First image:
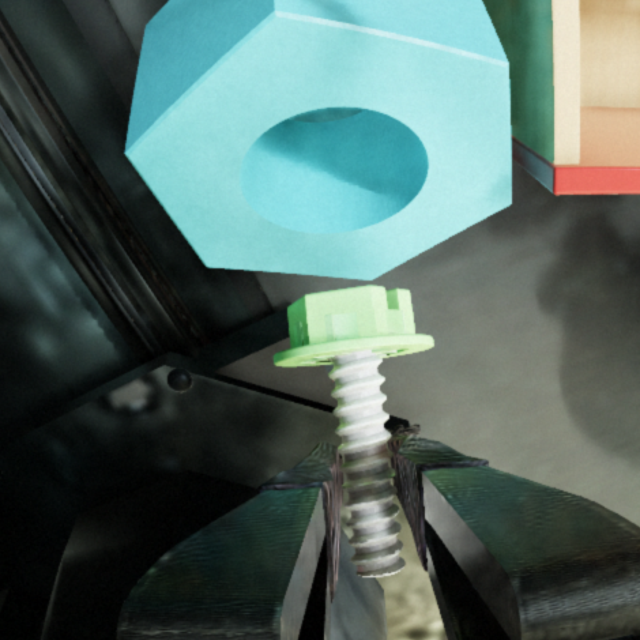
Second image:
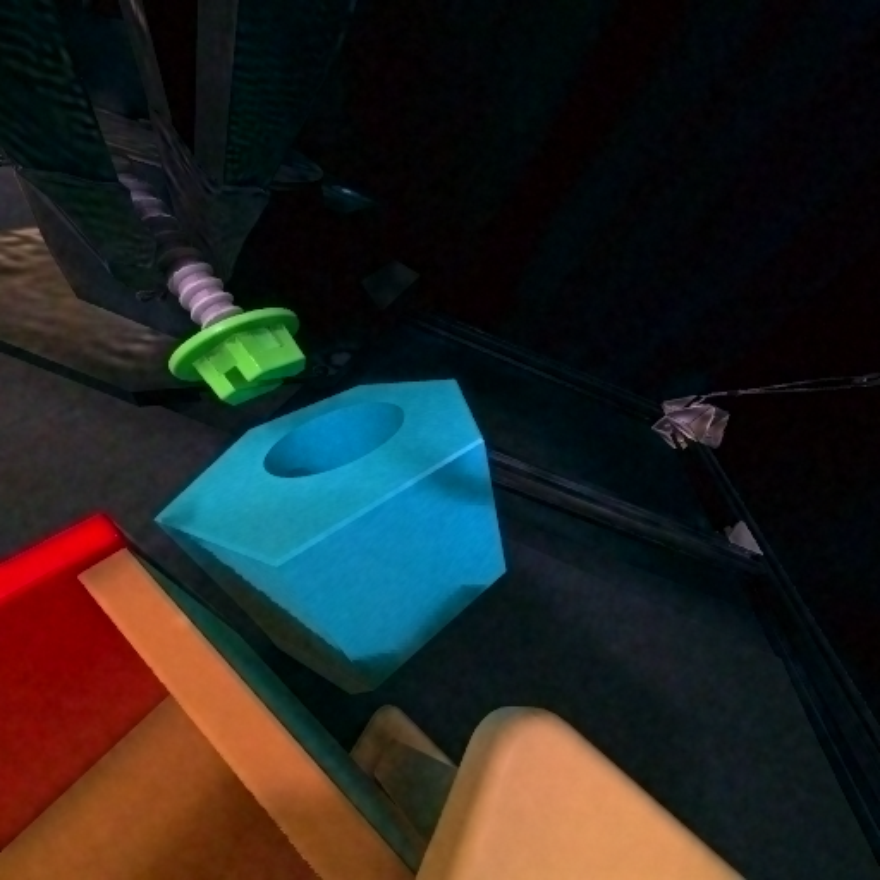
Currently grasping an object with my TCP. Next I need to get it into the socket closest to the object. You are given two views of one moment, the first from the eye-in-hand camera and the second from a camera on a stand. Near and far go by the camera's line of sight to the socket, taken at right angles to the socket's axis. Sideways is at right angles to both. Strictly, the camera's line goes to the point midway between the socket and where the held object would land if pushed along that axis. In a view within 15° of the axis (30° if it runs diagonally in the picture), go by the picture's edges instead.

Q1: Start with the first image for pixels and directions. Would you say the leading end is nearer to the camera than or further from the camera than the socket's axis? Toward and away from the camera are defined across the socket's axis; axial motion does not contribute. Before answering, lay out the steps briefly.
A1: The first image: leading end at (347, 297), socket at (334, 176)
The second image: leading end at (268, 382), socket at (336, 432)
Let g be the gap along the axis, d the offset away from the first image's camera, and s the offset to the right in the first image
s ≈ -0.4 mm
In the first image it looks 26.1 mm out along the axis: 0.74 g + 0.67 d = 26.1
In the second image it looks 20.6 mm out along the axis: 0.93 g + 0.32 d - 0.18 s = 20.6
Solving: g = 14.0 mm, d = 23.5 mm
So: Further

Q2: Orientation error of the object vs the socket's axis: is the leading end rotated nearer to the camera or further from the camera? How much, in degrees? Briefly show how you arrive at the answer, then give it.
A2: If it were straight, the object would be seen about 58° from end-on
It's seen about 80° from end-on
Its rear end leans 80 - 58 = 22° further from the camera, so its leading end points nearer to the camera
So: Nearer, 22°
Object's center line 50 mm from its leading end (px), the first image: (374, 528)
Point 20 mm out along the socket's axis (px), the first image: (344, 258)
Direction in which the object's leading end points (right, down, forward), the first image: [-0.12, -0.99, 0.00]
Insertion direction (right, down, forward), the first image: [-0.11, -0.92, 0.37]
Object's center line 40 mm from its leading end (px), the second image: (167, 246)
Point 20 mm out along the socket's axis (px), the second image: (303, 359)
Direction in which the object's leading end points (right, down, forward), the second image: [0.51, 0.83, 0.24]
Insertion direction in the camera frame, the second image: [0.22, 0.84, 0.49]
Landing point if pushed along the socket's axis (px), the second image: (291, 424)
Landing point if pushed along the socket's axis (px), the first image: (341, 245)

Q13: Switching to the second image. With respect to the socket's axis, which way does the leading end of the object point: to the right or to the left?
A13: Right

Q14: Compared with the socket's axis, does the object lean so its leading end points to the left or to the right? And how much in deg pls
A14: Right, 9°

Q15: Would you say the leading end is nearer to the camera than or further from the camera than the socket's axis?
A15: Further

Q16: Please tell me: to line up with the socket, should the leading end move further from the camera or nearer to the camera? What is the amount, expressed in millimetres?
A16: Nearer, 21.4 mm
